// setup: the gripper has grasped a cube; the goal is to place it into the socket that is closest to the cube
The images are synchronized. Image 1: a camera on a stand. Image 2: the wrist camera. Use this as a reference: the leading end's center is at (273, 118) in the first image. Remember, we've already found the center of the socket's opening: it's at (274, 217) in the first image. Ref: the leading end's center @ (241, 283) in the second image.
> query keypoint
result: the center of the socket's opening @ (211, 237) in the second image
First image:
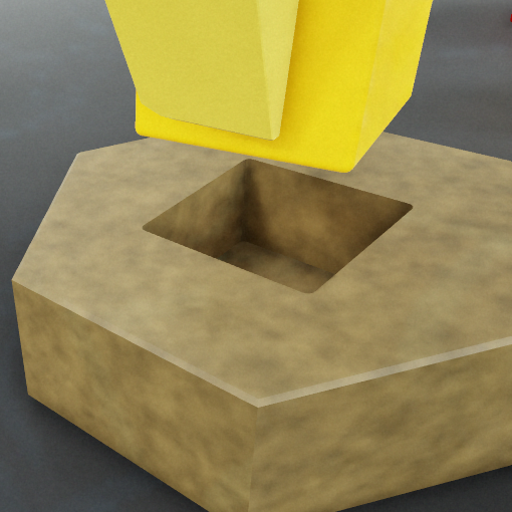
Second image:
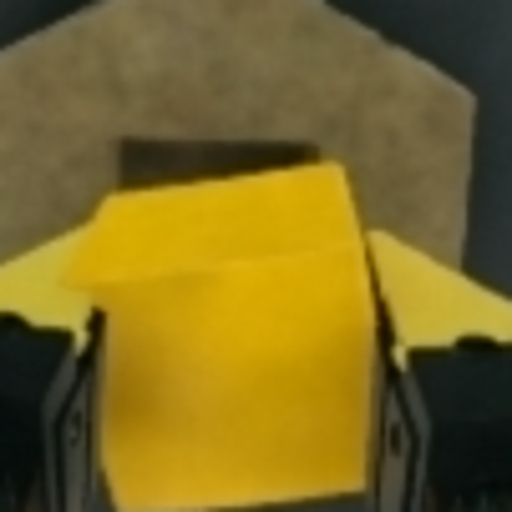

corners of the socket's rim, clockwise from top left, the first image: (138, 228), (247, 157), (416, 205), (310, 295)
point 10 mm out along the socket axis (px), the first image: (279, 161)
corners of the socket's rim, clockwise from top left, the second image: (108, 136), (321, 142), (310, 328), (106, 322)
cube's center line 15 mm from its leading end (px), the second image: (237, 333)
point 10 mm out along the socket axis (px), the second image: (211, 262)
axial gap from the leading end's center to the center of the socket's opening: 19 mm
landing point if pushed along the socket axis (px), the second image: (237, 234)
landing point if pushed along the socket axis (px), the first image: (264, 228)

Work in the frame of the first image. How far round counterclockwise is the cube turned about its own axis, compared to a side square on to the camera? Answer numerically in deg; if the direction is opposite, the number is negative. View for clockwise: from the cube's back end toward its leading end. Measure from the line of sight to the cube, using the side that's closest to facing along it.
-18

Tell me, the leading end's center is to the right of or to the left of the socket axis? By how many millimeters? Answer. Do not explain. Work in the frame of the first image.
1 mm left

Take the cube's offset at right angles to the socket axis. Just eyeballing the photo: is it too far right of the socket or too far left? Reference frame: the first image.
It's too far left.

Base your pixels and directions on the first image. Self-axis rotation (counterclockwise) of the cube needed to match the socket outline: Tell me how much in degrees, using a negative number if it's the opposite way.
-12

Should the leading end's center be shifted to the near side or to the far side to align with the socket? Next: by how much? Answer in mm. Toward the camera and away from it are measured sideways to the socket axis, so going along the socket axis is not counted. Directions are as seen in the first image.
4 mm to the far side

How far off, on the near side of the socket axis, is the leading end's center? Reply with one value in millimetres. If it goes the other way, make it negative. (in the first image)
4

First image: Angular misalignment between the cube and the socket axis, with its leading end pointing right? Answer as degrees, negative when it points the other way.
-2

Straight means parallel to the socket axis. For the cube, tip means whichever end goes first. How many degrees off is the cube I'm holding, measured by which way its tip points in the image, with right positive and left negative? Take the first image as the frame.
-2°

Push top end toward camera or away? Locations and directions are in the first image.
toward

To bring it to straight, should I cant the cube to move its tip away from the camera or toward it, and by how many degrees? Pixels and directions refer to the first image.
Tip away from the camera, 3°

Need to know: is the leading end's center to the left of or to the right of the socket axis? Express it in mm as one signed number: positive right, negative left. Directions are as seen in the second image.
4

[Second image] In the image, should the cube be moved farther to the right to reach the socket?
No
